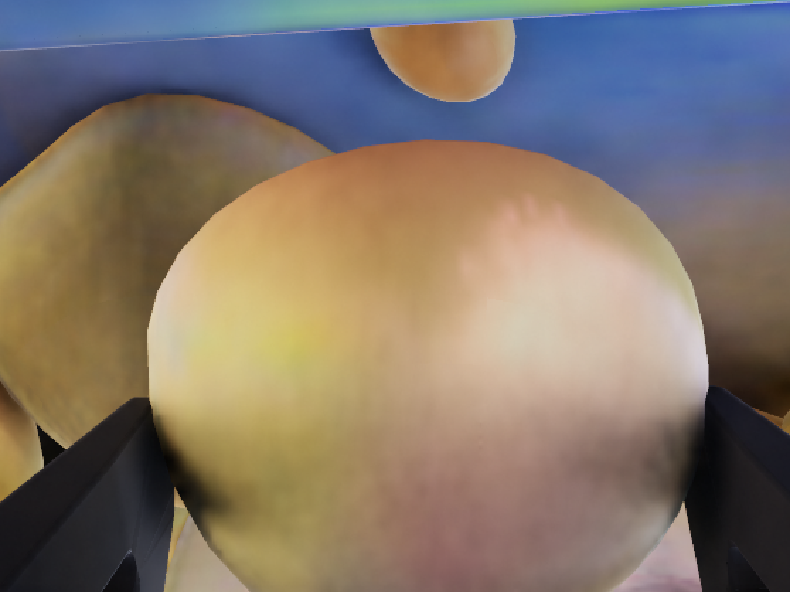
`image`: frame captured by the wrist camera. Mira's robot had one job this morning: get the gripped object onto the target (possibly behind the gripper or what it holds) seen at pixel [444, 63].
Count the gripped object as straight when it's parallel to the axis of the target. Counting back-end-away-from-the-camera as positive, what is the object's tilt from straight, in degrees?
-4.8 degrees
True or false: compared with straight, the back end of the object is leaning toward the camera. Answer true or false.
true
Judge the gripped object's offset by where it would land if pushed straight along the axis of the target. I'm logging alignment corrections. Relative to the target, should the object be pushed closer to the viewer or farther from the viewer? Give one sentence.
It should be pushed closer to the viewer.
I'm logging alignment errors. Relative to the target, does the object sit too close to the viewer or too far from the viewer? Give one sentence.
It sits too far from the viewer.
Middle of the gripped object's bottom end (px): (426, 362)
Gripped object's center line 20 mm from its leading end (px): (434, 537)
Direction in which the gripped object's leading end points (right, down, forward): [0.01, -0.51, 0.86]
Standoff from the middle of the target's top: 40.0 mm
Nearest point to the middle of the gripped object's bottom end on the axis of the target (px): (466, 305)
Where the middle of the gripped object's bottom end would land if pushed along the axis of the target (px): (414, 115)
